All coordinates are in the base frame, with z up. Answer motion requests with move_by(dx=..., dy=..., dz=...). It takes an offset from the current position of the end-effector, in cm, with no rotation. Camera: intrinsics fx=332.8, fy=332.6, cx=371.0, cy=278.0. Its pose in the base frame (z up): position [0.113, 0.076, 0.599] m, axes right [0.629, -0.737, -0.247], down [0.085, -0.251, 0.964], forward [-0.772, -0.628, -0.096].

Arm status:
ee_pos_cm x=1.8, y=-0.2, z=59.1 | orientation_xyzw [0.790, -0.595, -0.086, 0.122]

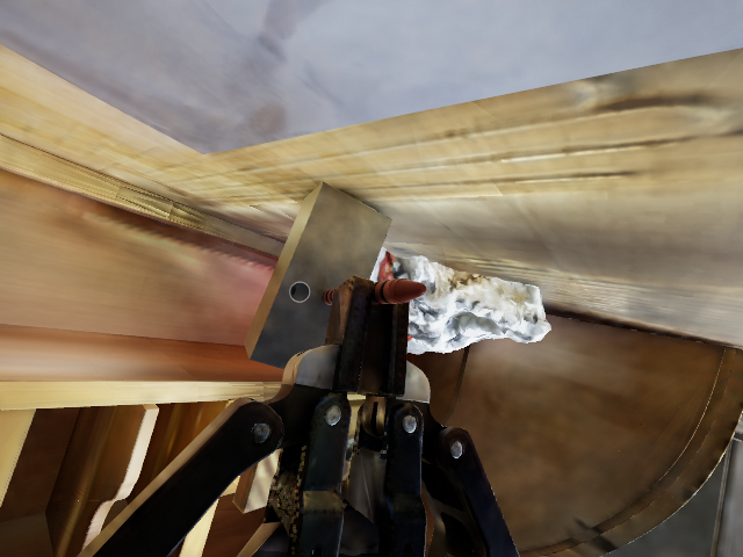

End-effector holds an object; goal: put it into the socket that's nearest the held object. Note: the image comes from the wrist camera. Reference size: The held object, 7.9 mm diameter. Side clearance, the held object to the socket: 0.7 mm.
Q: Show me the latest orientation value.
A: [0.790, -0.595, -0.086, 0.122]

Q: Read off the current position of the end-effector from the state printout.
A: x=1.8, y=-0.2, z=59.1

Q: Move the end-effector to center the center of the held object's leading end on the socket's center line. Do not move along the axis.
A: move_by(dx=-0.4, dy=1.4, dz=0.1)
